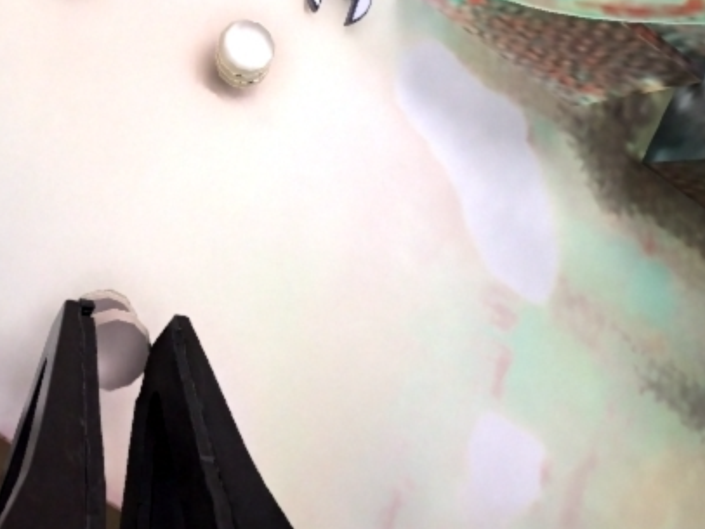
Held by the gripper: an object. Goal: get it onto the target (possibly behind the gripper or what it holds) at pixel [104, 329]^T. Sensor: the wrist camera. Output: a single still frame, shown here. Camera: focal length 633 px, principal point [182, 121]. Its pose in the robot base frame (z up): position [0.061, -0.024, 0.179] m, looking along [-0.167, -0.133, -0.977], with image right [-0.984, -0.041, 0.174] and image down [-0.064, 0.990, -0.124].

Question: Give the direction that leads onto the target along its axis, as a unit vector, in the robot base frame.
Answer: [0.00, 0.00, -1.00]
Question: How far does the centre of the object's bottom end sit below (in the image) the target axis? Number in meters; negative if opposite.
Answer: 0.000
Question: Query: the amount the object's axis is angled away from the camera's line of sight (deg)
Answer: 24.2 deg
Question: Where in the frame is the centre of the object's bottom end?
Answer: [109, 346]
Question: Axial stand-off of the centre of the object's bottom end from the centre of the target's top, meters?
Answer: Can't tell exactly when looking along the axis: about 0.010 to 0.027 m. A side view would settle it.
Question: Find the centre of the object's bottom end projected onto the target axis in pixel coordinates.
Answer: [109, 347]
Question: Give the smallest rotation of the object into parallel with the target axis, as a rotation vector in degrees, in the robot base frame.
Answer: [9, 7, 0]
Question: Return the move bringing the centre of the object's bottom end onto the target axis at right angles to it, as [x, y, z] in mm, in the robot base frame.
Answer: [0.2, 0.1, 0.0]
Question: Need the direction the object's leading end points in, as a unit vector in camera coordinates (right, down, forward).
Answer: [-0.29, -0.05, 0.96]
